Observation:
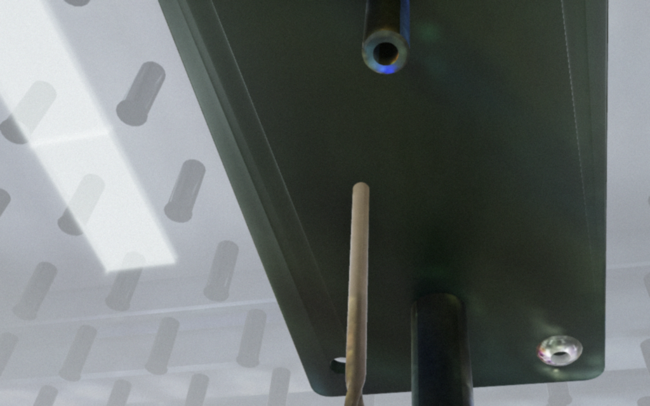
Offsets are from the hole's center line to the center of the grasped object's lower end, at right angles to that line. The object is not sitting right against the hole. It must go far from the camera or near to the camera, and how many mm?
Near to the camera, by 5.3 mm.
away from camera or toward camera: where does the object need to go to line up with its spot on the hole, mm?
toward camera, 5.3 mm
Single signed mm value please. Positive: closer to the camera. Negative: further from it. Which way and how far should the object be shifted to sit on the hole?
5.3
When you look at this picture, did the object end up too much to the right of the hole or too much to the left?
left
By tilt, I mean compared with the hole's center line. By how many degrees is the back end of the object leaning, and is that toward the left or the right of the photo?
2°, toward the right.
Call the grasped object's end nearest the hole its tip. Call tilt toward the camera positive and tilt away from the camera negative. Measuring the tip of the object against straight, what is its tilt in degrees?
+3°
